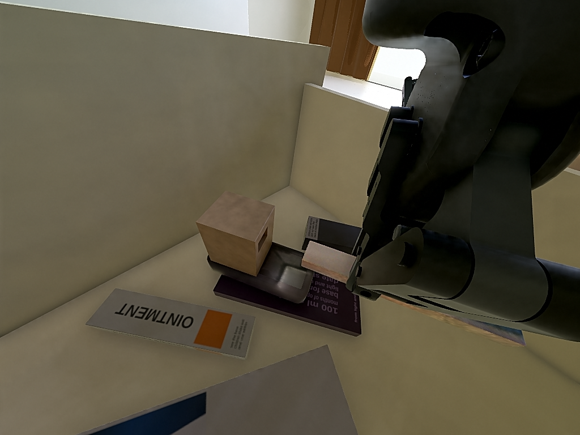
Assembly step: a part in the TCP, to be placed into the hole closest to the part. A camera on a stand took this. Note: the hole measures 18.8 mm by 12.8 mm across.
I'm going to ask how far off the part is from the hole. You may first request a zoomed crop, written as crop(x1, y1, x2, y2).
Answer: crop(240, 170, 380, 310)
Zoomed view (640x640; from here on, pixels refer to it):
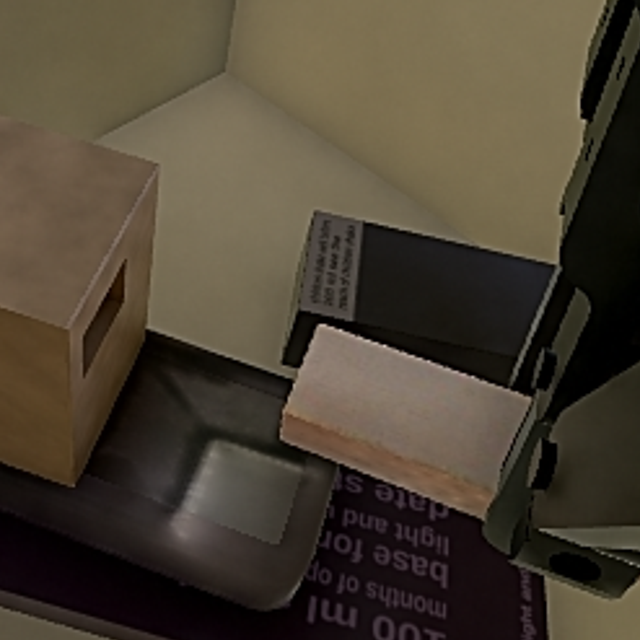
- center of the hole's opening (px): (104, 317)
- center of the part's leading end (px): (298, 380)
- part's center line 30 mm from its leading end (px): (472, 447)
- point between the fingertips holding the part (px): (571, 460)
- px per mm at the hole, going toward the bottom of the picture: 5.8
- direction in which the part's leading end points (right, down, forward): [-0.92, -0.31, 0.23]
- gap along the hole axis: 36 mm
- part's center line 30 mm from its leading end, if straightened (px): (471, 438)
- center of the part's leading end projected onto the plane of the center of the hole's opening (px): (105, 316)

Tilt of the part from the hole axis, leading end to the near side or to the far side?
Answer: far side

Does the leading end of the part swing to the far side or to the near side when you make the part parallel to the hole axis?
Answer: near side

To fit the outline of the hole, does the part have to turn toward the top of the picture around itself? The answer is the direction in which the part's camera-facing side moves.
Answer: yes

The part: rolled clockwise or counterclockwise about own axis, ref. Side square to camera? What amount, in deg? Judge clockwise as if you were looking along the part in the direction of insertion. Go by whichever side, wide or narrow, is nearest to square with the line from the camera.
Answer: clockwise, 25.4°

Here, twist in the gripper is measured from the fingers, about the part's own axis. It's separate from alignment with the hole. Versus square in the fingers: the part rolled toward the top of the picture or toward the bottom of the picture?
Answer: down
